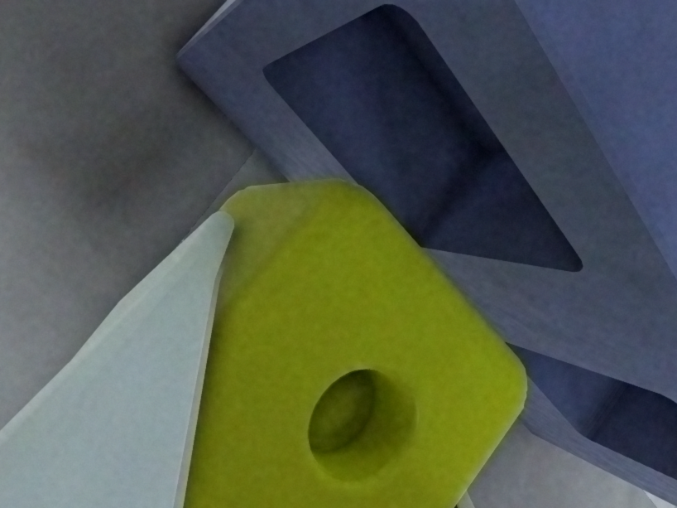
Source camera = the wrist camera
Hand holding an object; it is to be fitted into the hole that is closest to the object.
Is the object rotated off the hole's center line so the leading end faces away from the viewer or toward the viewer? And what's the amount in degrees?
Away, 1°
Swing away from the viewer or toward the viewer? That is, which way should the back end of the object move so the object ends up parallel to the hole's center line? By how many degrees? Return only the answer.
Away, 1°
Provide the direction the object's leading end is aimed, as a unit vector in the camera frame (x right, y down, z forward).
[0.61, -0.77, 0.17]
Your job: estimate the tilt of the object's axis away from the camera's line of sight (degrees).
75°
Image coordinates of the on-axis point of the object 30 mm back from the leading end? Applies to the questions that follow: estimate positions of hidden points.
(229, 465)
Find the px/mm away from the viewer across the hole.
3.4
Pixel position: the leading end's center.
(382, 271)
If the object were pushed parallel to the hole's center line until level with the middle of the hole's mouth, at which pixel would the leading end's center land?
(437, 202)
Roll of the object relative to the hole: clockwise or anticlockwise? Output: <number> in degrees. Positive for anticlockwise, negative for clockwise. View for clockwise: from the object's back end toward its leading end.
2
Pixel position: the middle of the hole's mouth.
(408, 162)
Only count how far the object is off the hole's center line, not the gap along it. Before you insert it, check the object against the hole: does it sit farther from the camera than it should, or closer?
Farther
